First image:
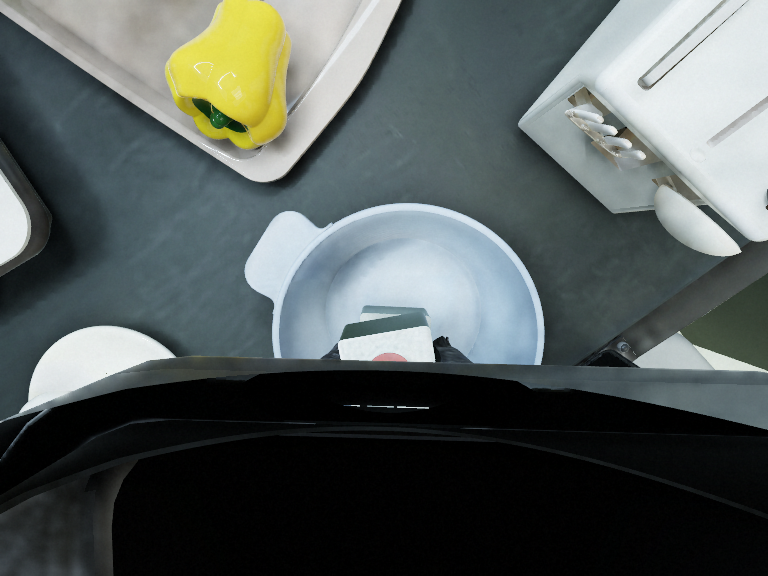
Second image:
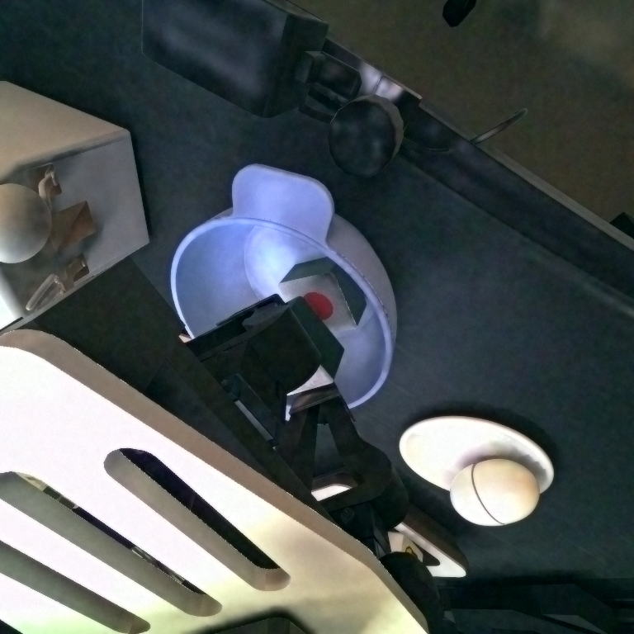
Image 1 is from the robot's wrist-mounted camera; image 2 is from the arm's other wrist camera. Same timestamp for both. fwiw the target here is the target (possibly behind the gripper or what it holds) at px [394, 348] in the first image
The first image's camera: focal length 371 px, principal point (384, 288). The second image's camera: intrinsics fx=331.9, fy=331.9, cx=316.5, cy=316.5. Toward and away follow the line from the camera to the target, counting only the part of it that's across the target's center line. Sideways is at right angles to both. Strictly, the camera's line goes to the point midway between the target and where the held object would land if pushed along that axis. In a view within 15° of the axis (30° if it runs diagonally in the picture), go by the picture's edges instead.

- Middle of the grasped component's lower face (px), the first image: (390, 353)
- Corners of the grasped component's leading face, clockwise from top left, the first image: (343, 324), (424, 310), (436, 382), (358, 395)
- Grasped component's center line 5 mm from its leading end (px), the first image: (390, 358)
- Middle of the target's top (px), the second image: (316, 306)
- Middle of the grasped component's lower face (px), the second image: (298, 334)
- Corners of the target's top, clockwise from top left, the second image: (275, 284), (332, 271), (358, 329), (303, 335)
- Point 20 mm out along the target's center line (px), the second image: (302, 329)
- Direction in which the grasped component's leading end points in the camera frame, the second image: [0.30, -0.60, 0.75]
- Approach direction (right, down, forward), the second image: [0.36, -0.60, 0.71]
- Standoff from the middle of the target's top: 20.3 mm
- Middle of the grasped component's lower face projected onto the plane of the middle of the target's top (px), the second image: (313, 311)
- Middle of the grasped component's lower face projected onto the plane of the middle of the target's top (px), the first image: (389, 341)
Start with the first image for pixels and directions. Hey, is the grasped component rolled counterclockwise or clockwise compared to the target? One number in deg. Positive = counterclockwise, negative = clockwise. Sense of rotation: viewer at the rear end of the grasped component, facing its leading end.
+13
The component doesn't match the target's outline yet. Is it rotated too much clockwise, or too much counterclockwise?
It's rotated too much counterclockwise.
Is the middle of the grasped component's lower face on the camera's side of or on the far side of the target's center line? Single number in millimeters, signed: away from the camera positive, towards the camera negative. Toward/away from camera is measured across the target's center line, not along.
-3.8
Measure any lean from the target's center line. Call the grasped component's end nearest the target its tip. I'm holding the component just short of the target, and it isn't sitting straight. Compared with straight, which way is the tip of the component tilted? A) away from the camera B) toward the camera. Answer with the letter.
B
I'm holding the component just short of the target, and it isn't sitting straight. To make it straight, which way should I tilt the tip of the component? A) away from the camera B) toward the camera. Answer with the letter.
A
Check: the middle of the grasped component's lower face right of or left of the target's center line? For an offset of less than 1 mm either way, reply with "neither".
Left
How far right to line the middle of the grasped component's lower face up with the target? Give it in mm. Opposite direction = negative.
+1.9
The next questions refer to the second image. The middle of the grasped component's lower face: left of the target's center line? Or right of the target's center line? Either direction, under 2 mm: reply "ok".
ok
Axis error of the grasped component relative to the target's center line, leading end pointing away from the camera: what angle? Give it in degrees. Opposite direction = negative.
+3
